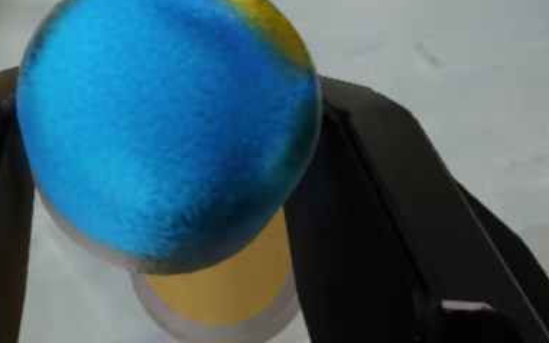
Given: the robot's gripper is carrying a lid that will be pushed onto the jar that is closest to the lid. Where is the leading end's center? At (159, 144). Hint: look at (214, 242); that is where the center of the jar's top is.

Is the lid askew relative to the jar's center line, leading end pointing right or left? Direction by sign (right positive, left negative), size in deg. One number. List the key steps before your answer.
Leading end at (159, 144)
10 mm back along its center line: (164, 113)
If it were straight, that would be at (149, 125)
The difference has a component of 15.8 px right
At about 8.53 px/mm, that's 15.8 / 8.53 = 1.9 mm
Its top leans asin(1.9 / 10) = 11° that way, so its leading end points left
So: -11
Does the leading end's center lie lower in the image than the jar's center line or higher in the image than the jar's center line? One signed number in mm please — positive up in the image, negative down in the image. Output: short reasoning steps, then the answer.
Leading end at (159, 144), jar at (214, 242)
Gap along the axis ≈ 20.5 mm
Pushed straight on, it lands at (174, 173)
Its miss has a component of 69.8 px up in the image
Scale that way ≈ 6.66 px/mm
Offset = 69.8 / 6.66 = 10.5 mm
So: 10.5
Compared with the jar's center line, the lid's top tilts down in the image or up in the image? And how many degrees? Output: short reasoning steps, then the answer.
Leading end at (159, 144)
10 mm back along its center line: (164, 113)
If it were straight, that would be at (149, 125)
The difference has a component of 12.2 px up in the image
At about 8.34 px/mm, that's 12.2 / 8.34 = 1.5 mm
Its top leans asin(1.5 / 10) = 9° that way, so its leading end points down in the image
So: up, 9°
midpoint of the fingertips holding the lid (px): (154, 79)
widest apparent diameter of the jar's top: 187 px
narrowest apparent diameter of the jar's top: 179 px
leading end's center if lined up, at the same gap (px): (206, 227)
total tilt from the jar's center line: 14°
